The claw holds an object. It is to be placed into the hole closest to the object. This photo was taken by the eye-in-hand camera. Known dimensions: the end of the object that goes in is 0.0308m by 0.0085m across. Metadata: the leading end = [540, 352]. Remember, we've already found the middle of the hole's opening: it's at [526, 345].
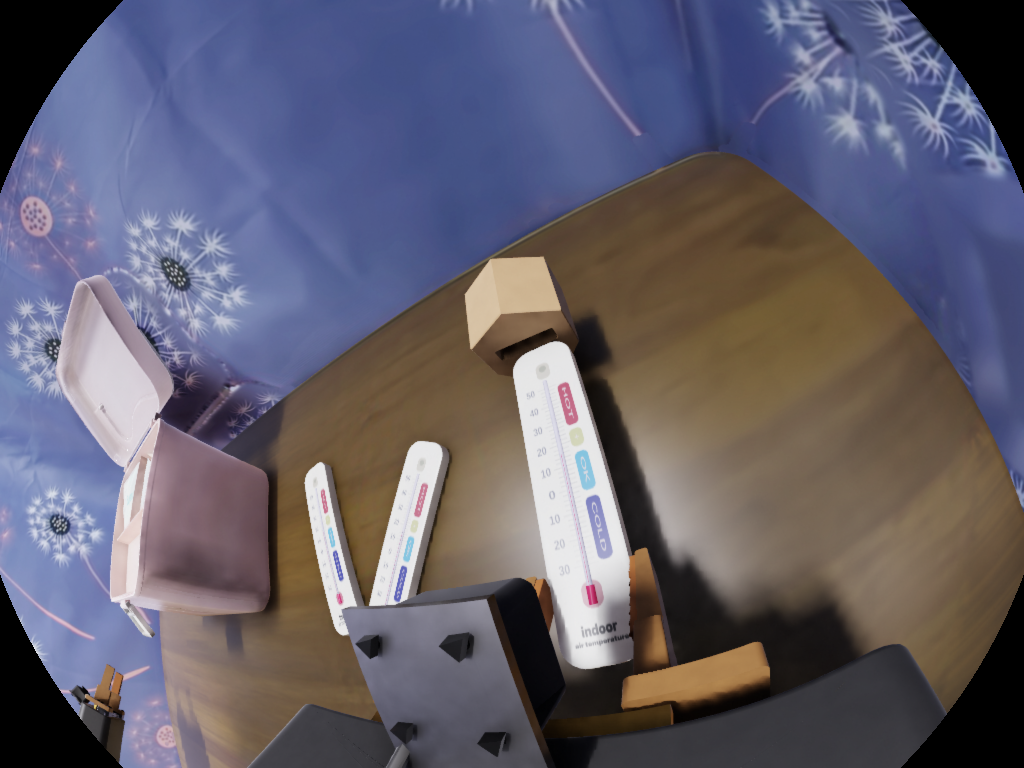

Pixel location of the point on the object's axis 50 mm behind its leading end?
[560, 435]
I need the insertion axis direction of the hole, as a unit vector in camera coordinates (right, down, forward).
[-0.15, -0.83, 0.53]
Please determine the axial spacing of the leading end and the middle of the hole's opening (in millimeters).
2.9 mm
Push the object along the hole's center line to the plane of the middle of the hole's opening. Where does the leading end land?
[539, 347]
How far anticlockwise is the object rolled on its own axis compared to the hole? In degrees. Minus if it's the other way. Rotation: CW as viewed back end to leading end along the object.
0.5
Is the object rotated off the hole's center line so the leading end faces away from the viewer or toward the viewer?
away
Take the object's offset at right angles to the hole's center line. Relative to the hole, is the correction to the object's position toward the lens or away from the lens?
Toward the lens
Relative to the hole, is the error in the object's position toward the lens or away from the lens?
Away from the lens
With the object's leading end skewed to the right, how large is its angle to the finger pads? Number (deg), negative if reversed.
-1.3
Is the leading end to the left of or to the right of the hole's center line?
right
